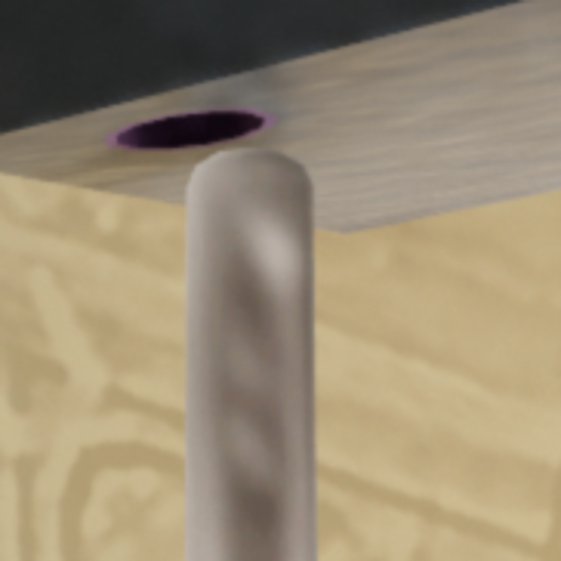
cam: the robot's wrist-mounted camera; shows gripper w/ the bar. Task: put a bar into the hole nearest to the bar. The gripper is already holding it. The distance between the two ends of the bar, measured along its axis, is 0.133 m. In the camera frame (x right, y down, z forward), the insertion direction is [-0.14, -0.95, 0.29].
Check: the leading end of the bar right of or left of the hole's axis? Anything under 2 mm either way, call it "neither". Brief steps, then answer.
Leading end at [248, 147], hole at [190, 131]
Gap along the axis ≈ 1.9 mm
Pushed straight in, it lands at [245, 128]
Its miss has a component of 54.6 px right
Scale that way ≈ 10.5 px/mm
Offset = 54.6 / 10.5 = 5.2 mm
So: right

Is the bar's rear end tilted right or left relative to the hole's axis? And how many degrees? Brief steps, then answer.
Leading end at [248, 147]
30 mm back along its center line: [252, 474]
If it were straight, that would be at [292, 473]
The difference has a component of 39.4 px left
At about 11.03 px/mm, that's 39.4 / 11.03 = 3.6 mm
Its rear end leans asin(3.6 / 30) = 7° that way, so its leading end points right
So: left, 7°

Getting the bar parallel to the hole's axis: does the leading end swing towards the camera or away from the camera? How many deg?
away, 7°
